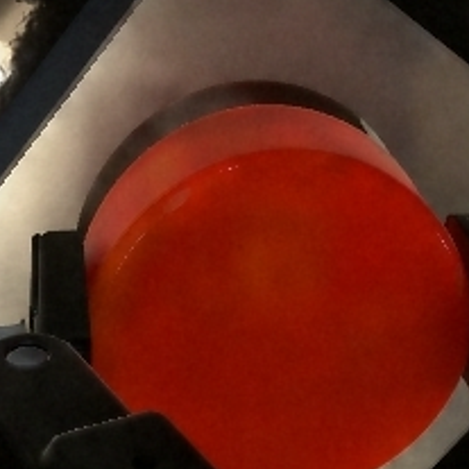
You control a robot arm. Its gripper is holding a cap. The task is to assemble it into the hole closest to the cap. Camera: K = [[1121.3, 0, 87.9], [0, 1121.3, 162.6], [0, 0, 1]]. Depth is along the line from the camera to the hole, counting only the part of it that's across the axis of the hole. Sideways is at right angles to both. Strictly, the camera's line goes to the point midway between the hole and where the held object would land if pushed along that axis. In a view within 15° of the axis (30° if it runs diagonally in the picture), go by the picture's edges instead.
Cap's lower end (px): (252, 274)
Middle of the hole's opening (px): (241, 244)
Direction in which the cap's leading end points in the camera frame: [-0.03, -0.32, 0.95]
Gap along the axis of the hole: 12.9 mm
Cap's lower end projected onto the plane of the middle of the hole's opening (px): (237, 242)
